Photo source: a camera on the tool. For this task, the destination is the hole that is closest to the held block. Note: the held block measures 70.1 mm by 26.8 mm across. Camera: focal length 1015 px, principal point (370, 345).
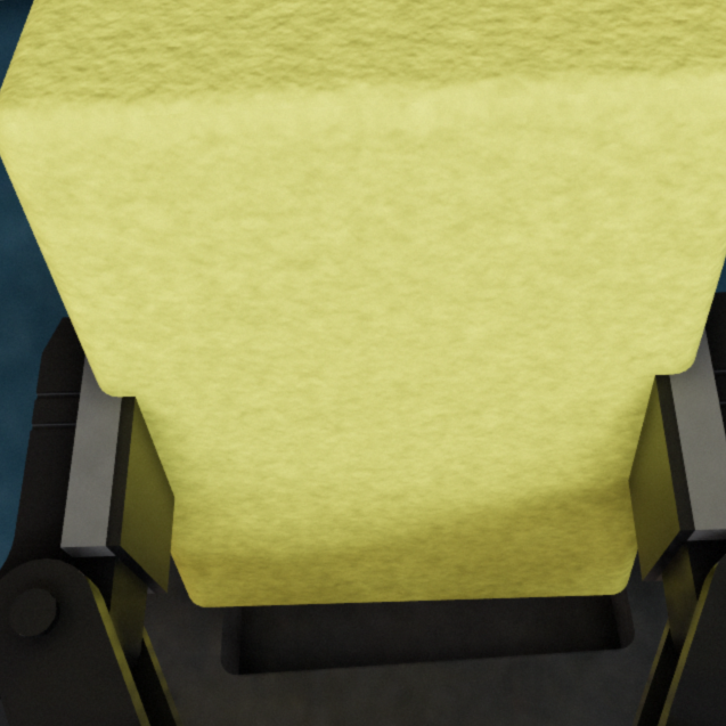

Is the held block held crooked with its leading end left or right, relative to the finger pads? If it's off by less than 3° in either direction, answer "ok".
ok
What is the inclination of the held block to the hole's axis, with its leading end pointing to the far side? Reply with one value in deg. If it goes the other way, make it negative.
-1
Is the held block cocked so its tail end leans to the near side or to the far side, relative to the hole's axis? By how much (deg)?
1° to the far side
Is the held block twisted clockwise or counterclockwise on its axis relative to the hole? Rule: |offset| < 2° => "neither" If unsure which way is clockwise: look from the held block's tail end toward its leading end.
neither
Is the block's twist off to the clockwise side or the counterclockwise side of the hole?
clockwise
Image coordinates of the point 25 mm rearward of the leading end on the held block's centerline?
(400, 449)
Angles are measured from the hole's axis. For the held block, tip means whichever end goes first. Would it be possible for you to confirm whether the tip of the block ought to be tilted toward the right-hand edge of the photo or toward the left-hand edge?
It ought to be tilted toward the right-hand edge.
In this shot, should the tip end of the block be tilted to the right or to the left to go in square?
It should be tilted to the right.
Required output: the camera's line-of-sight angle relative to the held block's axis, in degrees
29
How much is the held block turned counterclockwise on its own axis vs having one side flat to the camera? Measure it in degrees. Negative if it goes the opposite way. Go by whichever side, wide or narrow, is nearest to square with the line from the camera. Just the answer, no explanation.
-1
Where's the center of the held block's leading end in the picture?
(405, 533)
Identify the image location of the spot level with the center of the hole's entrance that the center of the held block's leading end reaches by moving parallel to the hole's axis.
(412, 590)
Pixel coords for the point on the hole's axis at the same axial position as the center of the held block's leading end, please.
(414, 523)
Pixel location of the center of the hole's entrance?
(421, 581)
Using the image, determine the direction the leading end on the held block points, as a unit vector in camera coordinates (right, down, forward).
[0.06, 0.64, 0.77]
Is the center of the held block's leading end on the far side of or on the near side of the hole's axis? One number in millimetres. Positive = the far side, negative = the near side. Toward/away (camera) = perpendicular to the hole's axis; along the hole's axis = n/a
-1.6
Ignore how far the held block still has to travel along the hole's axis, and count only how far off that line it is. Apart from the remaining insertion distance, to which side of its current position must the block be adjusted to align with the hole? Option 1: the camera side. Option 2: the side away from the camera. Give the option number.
2
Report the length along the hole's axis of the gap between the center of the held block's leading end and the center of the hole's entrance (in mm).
22.1
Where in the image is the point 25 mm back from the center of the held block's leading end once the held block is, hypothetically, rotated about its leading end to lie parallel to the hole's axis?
(395, 452)
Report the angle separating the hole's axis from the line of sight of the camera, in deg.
26
